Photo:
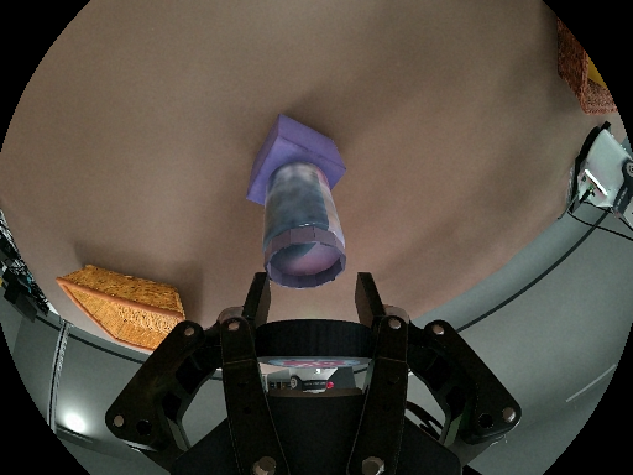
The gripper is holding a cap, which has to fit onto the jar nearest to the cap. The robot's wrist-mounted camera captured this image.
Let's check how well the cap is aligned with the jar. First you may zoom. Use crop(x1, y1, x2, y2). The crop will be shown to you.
crop(240, 180, 440, 380)
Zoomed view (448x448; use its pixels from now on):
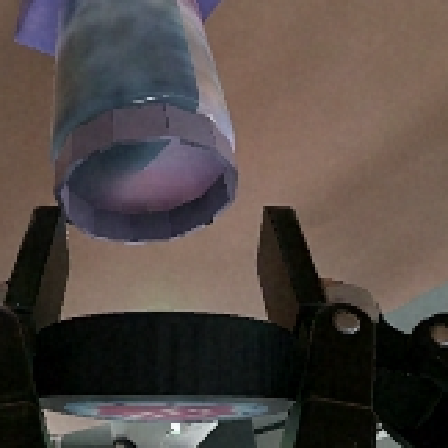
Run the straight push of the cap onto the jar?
Not yet. Swing the cap's tail end 7° to the right and 4° toward the viewer, pivoting on its leading end. Move the cap 0.003 m away from the viewer. Then slide it straight on.
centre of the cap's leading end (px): (166, 347)
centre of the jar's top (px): (148, 197)
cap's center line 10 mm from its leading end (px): (165, 395)
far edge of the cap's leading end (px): (169, 370)
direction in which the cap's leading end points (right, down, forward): [0.00, -0.79, 0.61]
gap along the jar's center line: 0.039 m
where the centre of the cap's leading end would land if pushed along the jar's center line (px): (147, 191)
